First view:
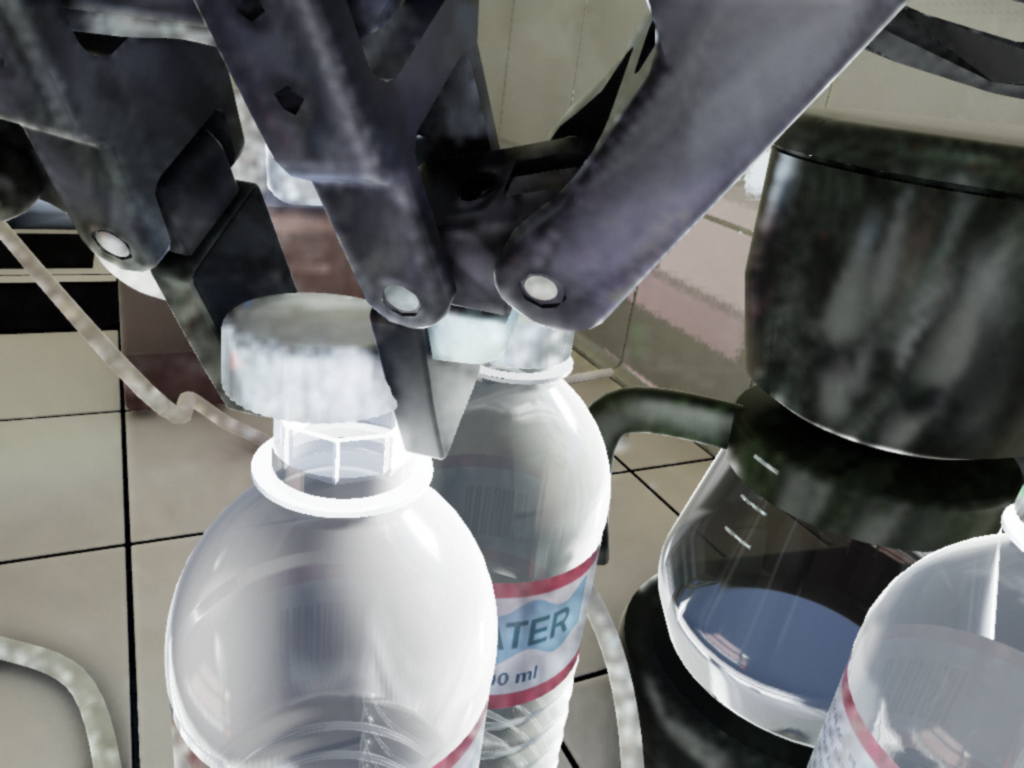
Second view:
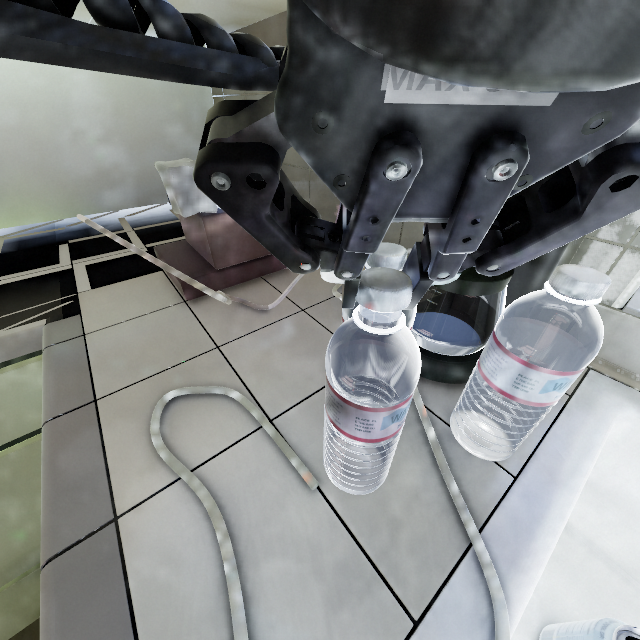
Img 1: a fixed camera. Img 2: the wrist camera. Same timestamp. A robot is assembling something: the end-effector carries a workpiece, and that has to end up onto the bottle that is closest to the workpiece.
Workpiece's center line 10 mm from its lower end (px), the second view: [384, 280]
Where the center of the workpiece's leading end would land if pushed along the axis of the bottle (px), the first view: [318, 422]
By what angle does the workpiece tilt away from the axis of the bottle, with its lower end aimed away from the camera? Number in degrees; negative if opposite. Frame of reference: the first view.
-1
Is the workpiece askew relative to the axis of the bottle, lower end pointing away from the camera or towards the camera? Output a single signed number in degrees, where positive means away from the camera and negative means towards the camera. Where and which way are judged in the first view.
-1
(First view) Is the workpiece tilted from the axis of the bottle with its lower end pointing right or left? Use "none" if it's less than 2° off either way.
none
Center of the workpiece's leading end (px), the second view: [381, 297]
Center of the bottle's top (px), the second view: [381, 301]
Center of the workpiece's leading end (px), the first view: [319, 384]
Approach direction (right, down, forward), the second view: [0.00, 0.79, 0.61]
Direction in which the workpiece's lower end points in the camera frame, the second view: [0.00, 0.81, 0.59]
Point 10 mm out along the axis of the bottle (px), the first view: [348, 355]
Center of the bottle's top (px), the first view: [346, 408]
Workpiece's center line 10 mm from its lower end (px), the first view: [321, 326]
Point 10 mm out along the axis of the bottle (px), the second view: [383, 286]
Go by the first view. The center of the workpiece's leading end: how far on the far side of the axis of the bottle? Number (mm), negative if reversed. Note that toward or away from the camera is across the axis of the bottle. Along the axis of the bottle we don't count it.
-5
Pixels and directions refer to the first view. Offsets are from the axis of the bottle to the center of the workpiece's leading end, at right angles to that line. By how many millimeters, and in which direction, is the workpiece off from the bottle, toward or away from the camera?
5 mm toward the camera
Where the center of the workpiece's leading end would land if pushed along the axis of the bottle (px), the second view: [380, 307]
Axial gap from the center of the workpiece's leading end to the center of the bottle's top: 7 mm
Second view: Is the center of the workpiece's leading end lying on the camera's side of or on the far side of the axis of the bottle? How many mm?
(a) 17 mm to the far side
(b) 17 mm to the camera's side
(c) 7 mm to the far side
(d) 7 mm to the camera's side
d
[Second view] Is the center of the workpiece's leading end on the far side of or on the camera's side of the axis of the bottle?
Camera's side
